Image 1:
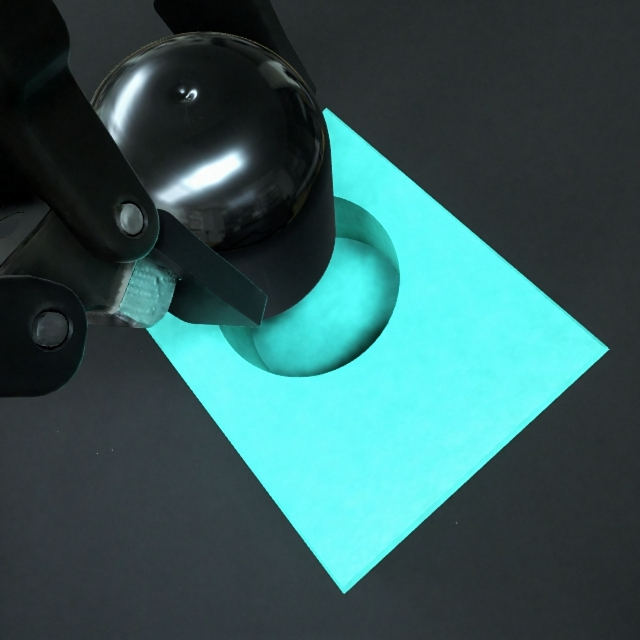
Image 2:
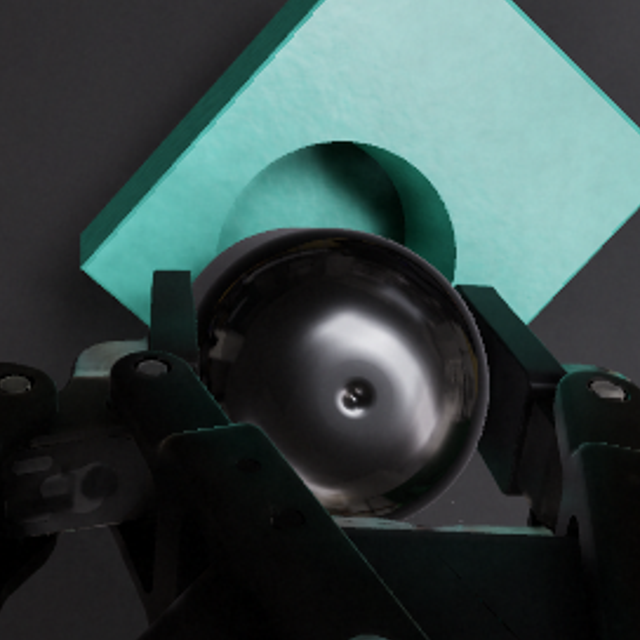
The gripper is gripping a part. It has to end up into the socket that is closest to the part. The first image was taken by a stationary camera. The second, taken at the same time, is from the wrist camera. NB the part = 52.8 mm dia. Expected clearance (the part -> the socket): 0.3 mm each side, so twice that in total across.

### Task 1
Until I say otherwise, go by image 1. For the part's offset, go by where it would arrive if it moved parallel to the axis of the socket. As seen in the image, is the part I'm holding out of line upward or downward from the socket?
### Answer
upward
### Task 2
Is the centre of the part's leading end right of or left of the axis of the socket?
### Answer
left
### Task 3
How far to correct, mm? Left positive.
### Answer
-16 mm
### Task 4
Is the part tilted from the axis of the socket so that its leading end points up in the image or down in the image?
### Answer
down
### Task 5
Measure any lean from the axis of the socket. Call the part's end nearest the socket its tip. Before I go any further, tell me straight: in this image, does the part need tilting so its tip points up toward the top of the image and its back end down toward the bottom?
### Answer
Yes
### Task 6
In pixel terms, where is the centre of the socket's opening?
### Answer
(302, 281)
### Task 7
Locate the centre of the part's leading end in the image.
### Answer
(239, 233)
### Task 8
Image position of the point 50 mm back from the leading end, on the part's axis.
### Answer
(187, 104)
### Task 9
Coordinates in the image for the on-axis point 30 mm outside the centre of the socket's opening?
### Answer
(267, 236)
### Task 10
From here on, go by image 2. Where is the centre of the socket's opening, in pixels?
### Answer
(336, 263)
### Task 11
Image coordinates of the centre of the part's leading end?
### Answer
(297, 351)
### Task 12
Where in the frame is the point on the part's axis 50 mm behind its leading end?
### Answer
(351, 394)
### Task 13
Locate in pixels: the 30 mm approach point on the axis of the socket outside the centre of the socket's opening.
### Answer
(383, 297)
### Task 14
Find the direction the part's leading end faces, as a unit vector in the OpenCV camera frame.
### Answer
[0.03, 0.03, 1.00]
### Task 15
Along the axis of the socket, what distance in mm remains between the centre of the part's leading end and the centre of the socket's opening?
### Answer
8 mm
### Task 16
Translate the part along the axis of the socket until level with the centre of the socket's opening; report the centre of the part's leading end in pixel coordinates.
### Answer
(288, 340)
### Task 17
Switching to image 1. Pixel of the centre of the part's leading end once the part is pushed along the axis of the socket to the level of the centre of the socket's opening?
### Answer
(250, 245)
